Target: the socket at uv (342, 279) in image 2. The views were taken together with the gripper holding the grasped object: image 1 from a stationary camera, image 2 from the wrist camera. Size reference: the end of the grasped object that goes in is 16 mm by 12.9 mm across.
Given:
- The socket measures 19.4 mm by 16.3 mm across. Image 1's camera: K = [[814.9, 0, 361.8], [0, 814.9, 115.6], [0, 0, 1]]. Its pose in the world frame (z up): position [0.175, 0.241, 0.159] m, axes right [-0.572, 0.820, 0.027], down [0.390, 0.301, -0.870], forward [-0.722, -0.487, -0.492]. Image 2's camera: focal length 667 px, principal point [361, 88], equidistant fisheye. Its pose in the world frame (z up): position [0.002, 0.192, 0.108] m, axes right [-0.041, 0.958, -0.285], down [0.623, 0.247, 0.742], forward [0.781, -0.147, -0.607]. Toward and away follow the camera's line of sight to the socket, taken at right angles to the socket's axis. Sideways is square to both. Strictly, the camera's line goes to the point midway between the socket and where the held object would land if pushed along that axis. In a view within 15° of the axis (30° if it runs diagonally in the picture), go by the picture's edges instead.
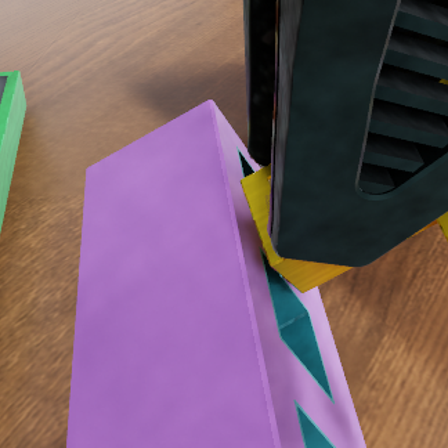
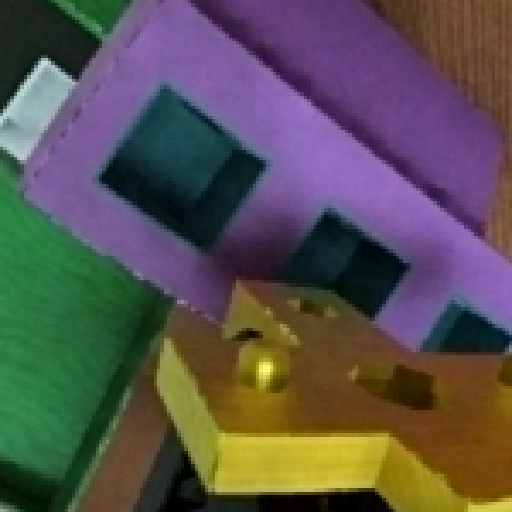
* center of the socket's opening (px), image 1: [296, 323]
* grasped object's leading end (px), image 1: [270, 237]
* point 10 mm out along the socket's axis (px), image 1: [352, 292]
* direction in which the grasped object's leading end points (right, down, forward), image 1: [-0.88, 0.47, 0.04]
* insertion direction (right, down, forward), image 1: [-0.87, 0.49, 0.02]
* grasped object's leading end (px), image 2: [275, 323]
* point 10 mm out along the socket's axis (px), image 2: [371, 299]
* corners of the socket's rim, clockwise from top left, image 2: [328, 206], [410, 265], [356, 344], [268, 292]
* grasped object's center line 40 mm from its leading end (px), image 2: [419, 463]
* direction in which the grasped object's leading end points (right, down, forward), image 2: [-0.47, -0.08, 0.88]
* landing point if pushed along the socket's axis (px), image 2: [268, 316]
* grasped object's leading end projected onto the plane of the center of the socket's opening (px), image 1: [253, 247]
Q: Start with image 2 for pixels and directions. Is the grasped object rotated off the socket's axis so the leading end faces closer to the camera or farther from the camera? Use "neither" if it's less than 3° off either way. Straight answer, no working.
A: neither
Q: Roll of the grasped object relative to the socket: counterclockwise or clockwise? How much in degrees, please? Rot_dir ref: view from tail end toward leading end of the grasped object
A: counterclockwise, 22°
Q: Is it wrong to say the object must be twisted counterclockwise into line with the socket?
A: Yes
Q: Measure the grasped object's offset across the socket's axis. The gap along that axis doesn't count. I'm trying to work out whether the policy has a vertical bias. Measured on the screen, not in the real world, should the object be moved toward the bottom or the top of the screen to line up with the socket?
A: Top
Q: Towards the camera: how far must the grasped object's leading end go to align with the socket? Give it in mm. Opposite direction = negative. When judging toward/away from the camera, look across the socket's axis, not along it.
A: -5.5
